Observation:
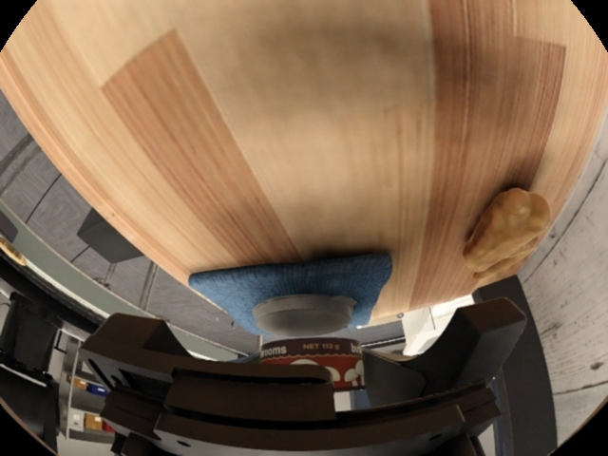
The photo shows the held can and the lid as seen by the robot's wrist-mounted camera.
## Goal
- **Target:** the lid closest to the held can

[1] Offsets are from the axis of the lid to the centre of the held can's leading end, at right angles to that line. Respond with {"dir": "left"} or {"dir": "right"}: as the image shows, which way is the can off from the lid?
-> {"dir": "right"}

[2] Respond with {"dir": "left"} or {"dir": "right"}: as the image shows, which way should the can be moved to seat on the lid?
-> {"dir": "left"}

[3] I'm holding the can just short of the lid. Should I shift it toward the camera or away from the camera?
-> I should shift it toward the camera.

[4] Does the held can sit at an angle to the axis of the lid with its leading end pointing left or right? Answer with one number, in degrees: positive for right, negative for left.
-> 1
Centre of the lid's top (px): (303, 326)
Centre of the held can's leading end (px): (311, 348)
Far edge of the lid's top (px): (304, 337)
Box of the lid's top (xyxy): [255, 309, 351, 337]
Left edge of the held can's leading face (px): (261, 349)
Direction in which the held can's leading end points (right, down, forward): [-0.02, -0.77, 0.64]
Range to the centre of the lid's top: 16.1 cm
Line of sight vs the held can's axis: 79°
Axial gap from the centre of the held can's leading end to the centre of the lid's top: 14 mm
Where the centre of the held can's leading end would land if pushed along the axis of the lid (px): (310, 328)
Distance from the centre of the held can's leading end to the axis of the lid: 9 mm
